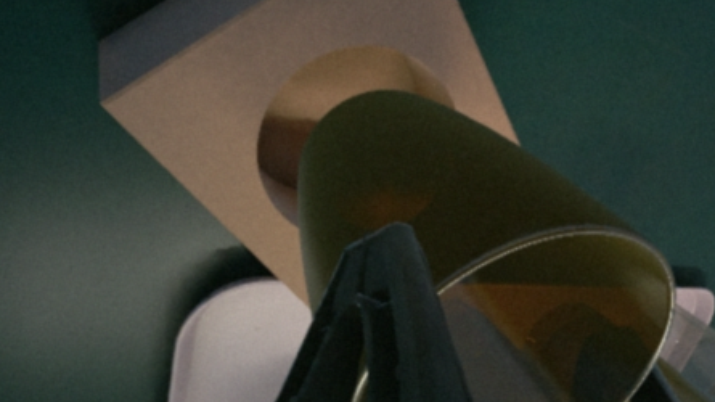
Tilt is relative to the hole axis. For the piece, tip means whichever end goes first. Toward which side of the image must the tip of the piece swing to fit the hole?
Left

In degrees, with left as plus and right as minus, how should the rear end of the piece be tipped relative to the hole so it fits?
-2.6°

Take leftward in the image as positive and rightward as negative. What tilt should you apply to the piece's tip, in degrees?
2.6°

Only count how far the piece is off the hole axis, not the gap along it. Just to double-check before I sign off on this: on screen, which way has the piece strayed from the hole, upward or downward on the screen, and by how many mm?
Downward, 2 mm

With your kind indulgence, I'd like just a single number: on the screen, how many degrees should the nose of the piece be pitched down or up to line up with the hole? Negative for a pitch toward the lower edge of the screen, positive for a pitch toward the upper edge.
-2.9°

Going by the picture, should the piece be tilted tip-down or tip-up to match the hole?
tip-down

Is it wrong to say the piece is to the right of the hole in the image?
No
